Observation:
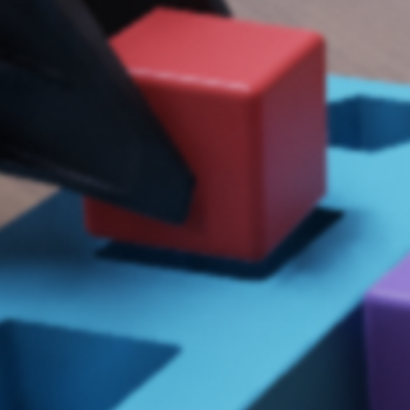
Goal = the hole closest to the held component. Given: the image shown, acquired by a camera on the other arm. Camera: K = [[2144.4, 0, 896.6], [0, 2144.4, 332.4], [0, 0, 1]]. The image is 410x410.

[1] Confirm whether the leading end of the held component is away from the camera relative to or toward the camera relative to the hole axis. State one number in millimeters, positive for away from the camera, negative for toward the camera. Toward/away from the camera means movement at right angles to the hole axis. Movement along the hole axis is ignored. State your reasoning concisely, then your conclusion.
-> Leading end at (210, 217), hole at (222, 233)
Gap along the axis ≈ 3.8 mm
Pushed straight in, it lands at (212, 232)
Its miss has a component of 1.6 px away from the camera
Scale that way ≈ 1.76 px/mm
Offset = 1.6 / 1.76 = 0.9 mm
Answer: 0.9
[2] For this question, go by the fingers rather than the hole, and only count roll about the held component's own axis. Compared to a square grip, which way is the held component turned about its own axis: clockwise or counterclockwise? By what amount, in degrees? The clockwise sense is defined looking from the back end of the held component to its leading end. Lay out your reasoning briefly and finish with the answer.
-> Across its leading end, its midline runs from (124, 204) to (296, 230)
Square in the fingers, that would run from (126, 202) to (295, 232)
So it's rolled about 2° counterclockwise
Answer: 2 degrees counterclockwise
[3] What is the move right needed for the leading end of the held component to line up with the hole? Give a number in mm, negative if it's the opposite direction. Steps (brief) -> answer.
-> Leading end at (210, 217), hole at (222, 233)
Gap along the axis ≈ 3.8 mm
Pushed straight in, it lands at (212, 232)
Its miss has a component of 10.7 px left
Scale that way ≈ 4.58 px/mm
Offset = 10.7 / 4.58 = 2.3 mm
Answer: 2.3
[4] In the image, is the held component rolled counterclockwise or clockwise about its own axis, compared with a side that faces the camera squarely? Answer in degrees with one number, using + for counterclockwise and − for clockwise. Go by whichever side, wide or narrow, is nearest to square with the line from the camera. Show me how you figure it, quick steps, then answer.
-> Across its leading end, its midline runs from (124, 204) to (296, 230)
Square to the camera, that would run from (115, 219) to (303, 215)
So it's rolled about 25° clockwise
Answer: -25
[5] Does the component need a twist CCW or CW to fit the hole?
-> It needs a 5° twist CW.
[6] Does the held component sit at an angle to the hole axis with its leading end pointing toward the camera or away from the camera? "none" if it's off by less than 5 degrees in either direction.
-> none
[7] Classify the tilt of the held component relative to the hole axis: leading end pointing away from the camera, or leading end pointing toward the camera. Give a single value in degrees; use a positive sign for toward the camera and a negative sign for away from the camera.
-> -1
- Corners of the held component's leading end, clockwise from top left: (82, 239), (164, 171), (330, 197), (260, 267)
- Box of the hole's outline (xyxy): [88, 187, 349, 283]
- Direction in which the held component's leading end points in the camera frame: [-0.11, 0.89, 0.45]
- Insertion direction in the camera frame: [-0.05, 0.89, 0.45]
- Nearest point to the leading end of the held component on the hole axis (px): (221, 218)
